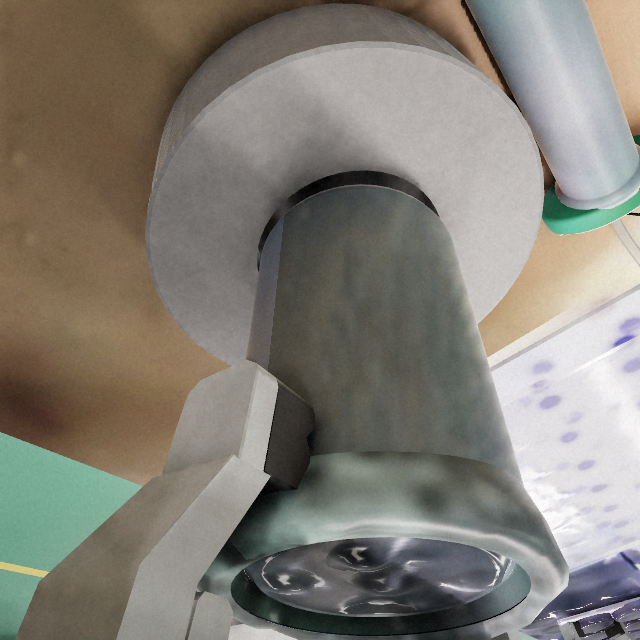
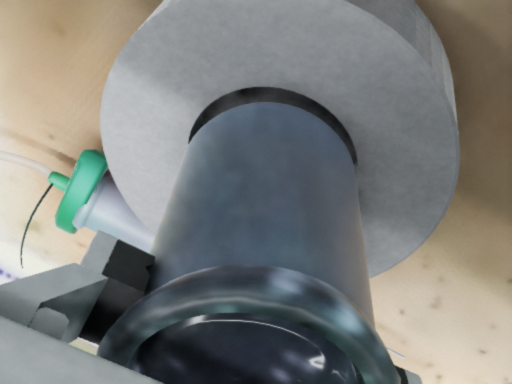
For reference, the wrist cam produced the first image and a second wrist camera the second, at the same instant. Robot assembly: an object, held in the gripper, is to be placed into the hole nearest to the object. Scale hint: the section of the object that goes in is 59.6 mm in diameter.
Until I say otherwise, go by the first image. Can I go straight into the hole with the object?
Not yet. Swing the object's rear end 9 degrees to the right, pivoting on its leading end. Shift the object 0.0010 m to the left and 0.0013 m further from the camera. Then guide it straight in.
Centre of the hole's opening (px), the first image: [351, 257]
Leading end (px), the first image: [356, 264]
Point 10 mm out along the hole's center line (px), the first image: [357, 276]
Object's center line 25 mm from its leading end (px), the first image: [360, 321]
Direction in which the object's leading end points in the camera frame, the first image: [0.01, -0.71, 0.71]
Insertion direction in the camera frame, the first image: [-0.15, -0.68, 0.72]
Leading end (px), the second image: [267, 177]
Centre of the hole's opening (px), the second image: [270, 164]
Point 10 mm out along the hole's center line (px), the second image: [265, 180]
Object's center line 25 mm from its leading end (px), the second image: [263, 218]
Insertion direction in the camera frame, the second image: [0.20, -0.59, 0.78]
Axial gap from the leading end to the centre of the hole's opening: 0.0060 m
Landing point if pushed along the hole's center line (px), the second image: [270, 168]
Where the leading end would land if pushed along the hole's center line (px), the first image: [353, 253]
